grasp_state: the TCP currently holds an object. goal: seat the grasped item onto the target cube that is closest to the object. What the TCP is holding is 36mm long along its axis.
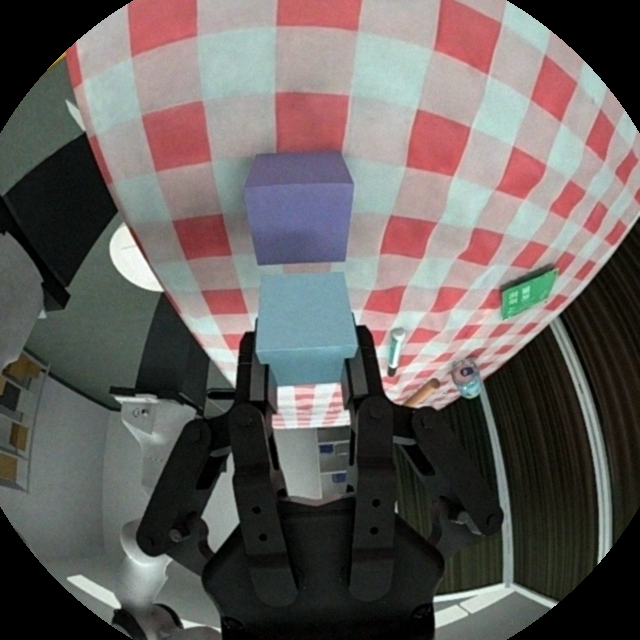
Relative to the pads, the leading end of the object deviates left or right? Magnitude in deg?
1° left
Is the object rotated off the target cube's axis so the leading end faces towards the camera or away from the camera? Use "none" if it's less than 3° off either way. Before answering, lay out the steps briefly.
If it were straight, the object would be seen about 52° from end-on
It's seen about 51° from end-on
Its rear end leans 52 - 51 = 1° towards the camera, so its leading end points away from the camera
Final answer: none
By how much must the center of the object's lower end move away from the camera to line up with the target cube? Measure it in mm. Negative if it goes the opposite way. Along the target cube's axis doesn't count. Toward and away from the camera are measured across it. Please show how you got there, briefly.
Leading end at x=303, y=299, target cube at x=300, y=228
Gap along the axis ≈ 31.8 mm
Pushed straight on, it lands at x=301, y=254
Its miss has a component of 25.8 px away from the camera
Scale that way ≈ 1.46 px/mm
Offset = 25.8 / 1.46 = 17.7 mm
Final answer: -17.7
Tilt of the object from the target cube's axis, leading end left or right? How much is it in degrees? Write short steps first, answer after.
Leading end at x=303, y=299
30 mm back along its center line: x=307, y=356
If it were straight, that would be at x=306, y=357
The difference has a component of 0.7 px right
At about 2.47 px/mm, that's 0.7 / 2.47 = 0.3 mm
Its rear end leans asin(0.3 / 30) = 1° that way, so its leading end points left
Final answer: 1° left
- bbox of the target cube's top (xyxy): [241, 183, 355, 266]
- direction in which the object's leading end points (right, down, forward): [-0.08, -0.82, 0.56]
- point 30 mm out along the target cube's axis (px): x=301, y=270
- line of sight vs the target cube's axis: 36°
